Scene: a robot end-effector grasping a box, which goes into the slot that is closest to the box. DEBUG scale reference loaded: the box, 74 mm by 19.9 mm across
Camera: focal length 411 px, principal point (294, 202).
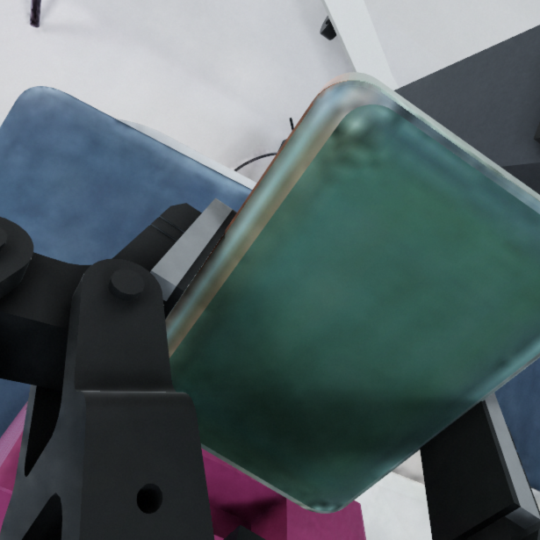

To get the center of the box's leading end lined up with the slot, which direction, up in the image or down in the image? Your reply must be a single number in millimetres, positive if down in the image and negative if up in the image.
6.5
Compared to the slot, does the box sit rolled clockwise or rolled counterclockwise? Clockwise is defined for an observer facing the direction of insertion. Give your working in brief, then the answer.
Across its leading end, its midline runs from (142, 378) to (317, 483)
Matched to the slot, that would run from (134, 393) to (317, 466)
So it's rolled about 9° clockwise
Final answer: Clockwise
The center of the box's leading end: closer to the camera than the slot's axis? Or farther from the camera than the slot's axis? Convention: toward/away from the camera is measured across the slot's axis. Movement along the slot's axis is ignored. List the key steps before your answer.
Leading end at (232, 432), slot at (199, 488)
Gap along the axis ≈ 27.6 mm
Pushed straight in, it lands at (182, 476)
Its miss has a component of 9.0 px closer to the camera
Scale that way ≈ 2.66 px/mm
Offset = 9.0 / 2.66 = 3.4 mm
Final answer: Closer
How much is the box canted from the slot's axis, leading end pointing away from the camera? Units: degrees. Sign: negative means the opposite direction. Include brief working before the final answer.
Leading end at (232, 432)
50 mm back along its center line: (323, 333)
If it were straight, that would be at (340, 335)
The difference has a component of 9.9 px closer to the camera
At about 1.65 px/mm, that's 9.9 / 1.65 = 6.0 mm
Its back end leans asin(6.0 / 50) = 7° that way, so its leading end points farther from the camera
Final answer: 7
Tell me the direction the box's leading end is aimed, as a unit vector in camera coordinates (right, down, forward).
[-0.55, 0.74, 0.39]
